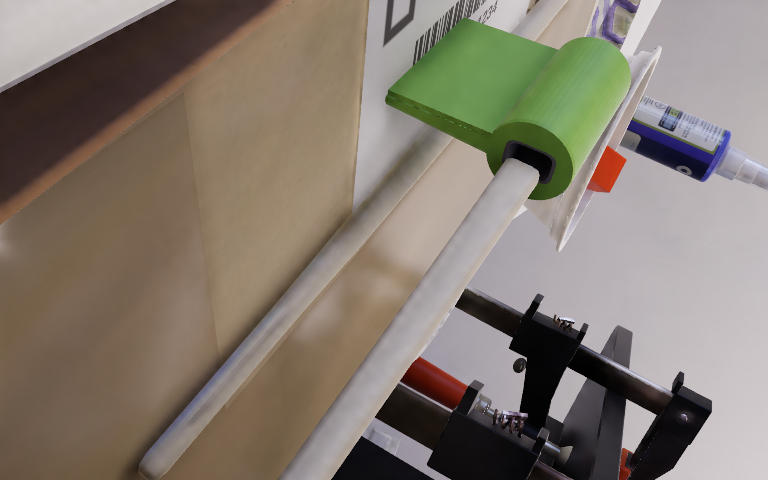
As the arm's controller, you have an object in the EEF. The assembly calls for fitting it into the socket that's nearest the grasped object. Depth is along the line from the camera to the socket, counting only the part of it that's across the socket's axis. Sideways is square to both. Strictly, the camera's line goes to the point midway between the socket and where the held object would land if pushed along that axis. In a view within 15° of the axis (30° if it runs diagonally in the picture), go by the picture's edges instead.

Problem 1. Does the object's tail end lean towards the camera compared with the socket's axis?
No
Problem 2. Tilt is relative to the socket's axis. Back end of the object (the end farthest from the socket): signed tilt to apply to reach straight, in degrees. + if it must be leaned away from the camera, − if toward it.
-12°
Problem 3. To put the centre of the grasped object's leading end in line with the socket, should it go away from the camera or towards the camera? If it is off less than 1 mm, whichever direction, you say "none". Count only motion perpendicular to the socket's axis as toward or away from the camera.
none
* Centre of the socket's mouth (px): (528, 162)
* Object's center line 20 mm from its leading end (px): (454, 268)
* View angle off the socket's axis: 40°
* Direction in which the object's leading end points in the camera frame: [0.54, -0.70, 0.46]
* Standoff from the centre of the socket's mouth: 1.9 mm
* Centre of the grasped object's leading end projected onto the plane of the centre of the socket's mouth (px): (527, 162)
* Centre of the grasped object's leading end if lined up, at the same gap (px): (523, 169)
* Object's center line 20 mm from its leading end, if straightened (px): (463, 253)
